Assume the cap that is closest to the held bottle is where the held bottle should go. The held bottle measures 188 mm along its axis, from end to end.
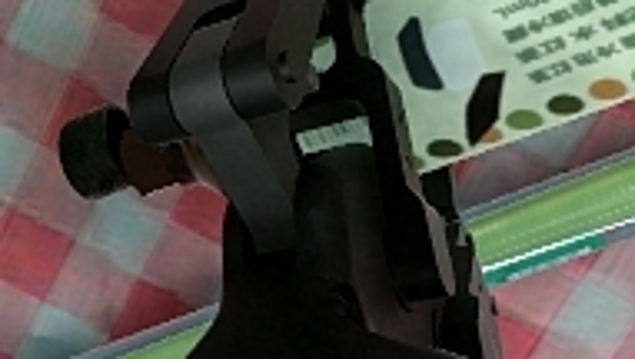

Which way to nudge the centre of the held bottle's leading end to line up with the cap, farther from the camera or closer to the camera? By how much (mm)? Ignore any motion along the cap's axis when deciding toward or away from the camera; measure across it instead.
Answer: Can't tell exactly from this view: somewhere between 1.0 mm closer and 11.0 mm farther. I'd look again from closer, or from another side.
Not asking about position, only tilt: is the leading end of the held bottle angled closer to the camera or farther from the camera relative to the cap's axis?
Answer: Farther
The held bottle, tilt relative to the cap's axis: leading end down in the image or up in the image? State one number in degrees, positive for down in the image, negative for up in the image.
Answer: -1
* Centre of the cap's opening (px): (124, 142)
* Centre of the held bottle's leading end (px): (138, 162)
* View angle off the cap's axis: 67°
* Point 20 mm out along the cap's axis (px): (177, 119)
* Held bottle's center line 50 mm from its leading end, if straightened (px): (276, 103)
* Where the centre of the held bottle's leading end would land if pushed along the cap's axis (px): (129, 166)
